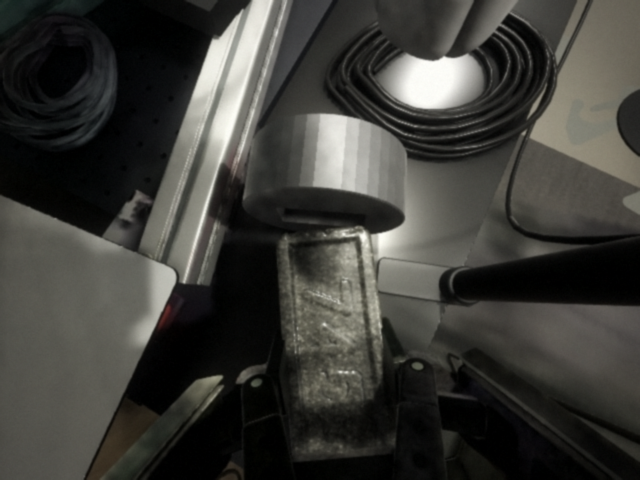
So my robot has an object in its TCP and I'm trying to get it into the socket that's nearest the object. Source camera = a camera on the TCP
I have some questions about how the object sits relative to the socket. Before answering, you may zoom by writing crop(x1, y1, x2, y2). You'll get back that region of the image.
crop(130, 80, 510, 460)
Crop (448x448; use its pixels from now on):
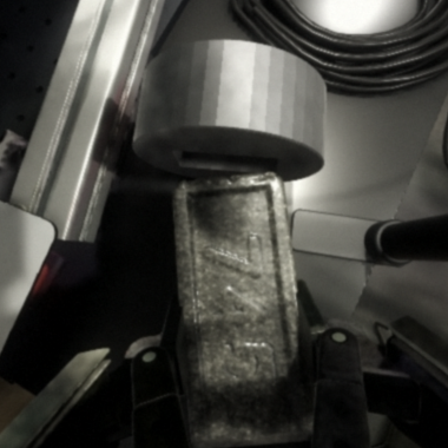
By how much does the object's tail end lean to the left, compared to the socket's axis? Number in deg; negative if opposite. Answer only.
-11
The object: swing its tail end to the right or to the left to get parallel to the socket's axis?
left
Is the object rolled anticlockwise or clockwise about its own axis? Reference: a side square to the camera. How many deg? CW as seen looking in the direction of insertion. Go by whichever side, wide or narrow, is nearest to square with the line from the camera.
anticlockwise, 1 deg
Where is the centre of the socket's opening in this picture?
[227, 163]
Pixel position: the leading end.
[226, 179]
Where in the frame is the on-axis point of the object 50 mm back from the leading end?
[238, 285]
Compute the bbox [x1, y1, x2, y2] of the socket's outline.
[169, 150, 284, 174]
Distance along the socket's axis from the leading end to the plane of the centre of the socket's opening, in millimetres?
8.9 mm
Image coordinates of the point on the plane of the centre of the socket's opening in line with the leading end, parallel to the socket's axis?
[228, 162]
